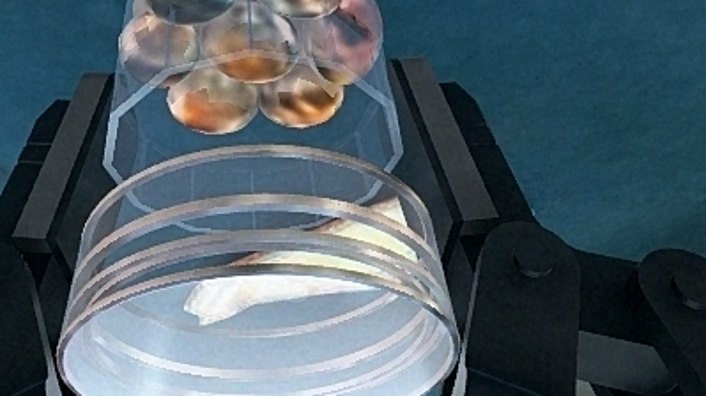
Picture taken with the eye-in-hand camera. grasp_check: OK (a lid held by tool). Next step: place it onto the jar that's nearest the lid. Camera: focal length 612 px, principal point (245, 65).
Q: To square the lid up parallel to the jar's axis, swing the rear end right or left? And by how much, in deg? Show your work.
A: Leading end at (257, 255)
10 mm back along its center line: (260, 316)
If it were straight, that would be at (260, 317)
The difference has a component of 0.6 px left
At about 6.78 px/mm, that's 0.6 / 6.78 = 0.1 mm
Its rear end leans asin(0.1 / 10) = 1° that way, so its leading end points right
Answer: 1 degree right
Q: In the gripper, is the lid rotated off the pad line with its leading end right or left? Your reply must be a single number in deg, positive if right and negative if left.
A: -1
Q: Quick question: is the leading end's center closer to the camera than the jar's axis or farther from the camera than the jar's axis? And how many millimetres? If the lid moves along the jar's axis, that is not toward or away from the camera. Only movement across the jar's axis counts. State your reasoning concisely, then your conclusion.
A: Leading end at (257, 255), jar at (253, 159)
Gap along the axis ≈ 12.3 mm
Pushed straight on, it lands at (254, 190)
Its miss has a component of 31.2 px farther from the camera
Scale that way ≈ 3.51 px/mm
Offset = 31.2 / 3.51 = 8.9 mm
Answer: 8.9 mm farther
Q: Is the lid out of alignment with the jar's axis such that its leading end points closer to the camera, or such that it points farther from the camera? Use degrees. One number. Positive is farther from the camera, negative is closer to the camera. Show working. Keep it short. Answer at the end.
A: If it were straight, the lid would be seen about 61° from end-on
It's seen about 60° from end-on
Its rear end leans 61 - 60 = 1° closer to the camera, so its leading end points farther from the camera
Answer: 1
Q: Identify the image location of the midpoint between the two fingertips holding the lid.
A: (254, 103)
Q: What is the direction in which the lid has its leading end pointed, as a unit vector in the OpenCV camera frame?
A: [-0.02, -0.67, 0.74]
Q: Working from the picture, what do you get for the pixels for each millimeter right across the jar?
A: 6.1
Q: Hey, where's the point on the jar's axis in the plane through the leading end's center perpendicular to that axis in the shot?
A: (256, 225)
